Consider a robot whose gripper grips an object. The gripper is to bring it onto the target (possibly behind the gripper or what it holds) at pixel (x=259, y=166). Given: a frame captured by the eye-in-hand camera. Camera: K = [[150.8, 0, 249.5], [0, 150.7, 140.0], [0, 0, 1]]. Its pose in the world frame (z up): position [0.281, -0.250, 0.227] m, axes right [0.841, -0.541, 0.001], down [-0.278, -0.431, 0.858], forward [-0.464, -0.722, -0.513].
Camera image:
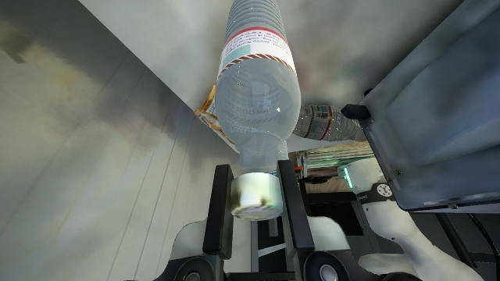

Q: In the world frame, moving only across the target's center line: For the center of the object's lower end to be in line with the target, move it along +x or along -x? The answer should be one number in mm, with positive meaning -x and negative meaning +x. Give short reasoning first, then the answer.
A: Move right ≈ 2.2 mm, along [0.87, -0.50, 0.00]
Move farther from the camera ≈ 1.6 mm, along [-0.50, -0.87, 0.00]
x: 2.2 × 0.87 + 1.6 × -0.5 = 1.1 mm
Final answer: -1.1
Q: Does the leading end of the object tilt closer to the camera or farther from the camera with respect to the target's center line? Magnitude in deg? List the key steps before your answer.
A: If it were straight, the object would be seen about 76° from end-on
It's seen about 64° from end-on
Its back end leans 76 - 64 = 12° closer to the camera, so its leading end points farther from the camera
Final answer: 12° farther
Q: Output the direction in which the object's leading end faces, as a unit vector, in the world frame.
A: [-0.12, -0.17, -0.98]
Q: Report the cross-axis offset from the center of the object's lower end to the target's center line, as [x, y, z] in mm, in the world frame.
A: [1.1, -2.5, 0.0]
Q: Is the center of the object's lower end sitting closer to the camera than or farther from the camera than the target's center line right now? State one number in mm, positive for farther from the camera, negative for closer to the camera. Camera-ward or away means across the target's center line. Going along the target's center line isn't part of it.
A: -1.6
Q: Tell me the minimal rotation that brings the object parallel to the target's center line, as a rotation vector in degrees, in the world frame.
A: [10, -7, 0]
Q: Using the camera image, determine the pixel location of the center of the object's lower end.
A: (256, 185)
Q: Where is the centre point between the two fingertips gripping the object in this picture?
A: (255, 171)
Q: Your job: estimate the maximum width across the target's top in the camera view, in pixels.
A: 41
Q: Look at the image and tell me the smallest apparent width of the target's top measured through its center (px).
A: 15
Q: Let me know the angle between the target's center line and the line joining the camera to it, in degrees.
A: 69
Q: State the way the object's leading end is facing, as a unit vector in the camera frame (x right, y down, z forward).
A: [-0.01, -0.73, 0.68]
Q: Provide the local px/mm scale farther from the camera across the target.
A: 0.6
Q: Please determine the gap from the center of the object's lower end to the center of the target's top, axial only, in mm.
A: 11.7
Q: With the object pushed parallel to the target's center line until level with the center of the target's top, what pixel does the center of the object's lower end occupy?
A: (255, 165)
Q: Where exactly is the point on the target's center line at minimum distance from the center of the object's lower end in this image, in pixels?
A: (260, 186)
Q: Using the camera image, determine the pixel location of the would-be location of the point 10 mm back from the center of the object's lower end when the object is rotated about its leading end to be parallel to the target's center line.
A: (256, 205)
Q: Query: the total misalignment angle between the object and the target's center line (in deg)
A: 12
